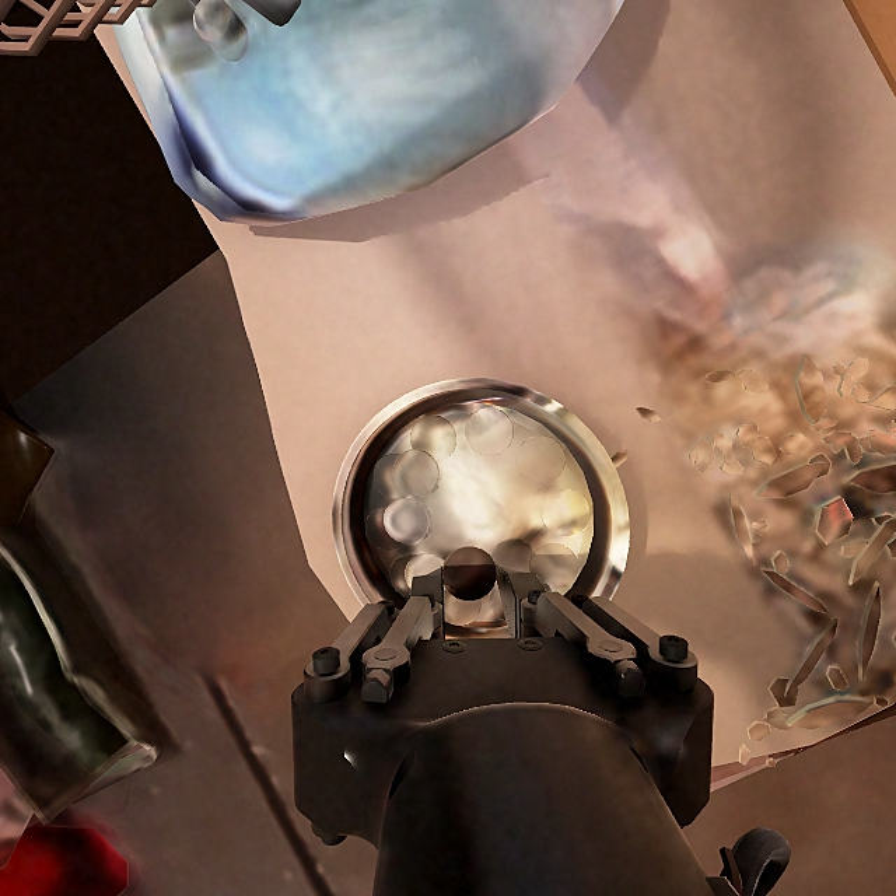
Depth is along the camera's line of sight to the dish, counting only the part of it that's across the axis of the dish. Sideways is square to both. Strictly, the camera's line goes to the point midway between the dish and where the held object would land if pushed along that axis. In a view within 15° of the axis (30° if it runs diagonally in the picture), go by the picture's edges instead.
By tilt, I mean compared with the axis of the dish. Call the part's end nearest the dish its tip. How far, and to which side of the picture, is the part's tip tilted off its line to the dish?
10° to the left
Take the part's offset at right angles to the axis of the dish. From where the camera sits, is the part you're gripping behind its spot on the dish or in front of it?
Behind
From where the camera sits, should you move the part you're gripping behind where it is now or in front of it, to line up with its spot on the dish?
In front
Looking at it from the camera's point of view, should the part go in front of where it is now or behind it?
front
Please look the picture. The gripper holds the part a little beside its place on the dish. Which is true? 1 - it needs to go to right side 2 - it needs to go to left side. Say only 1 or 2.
2
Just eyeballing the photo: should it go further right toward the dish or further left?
It should go further left.
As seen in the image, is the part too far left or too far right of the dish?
Too far right
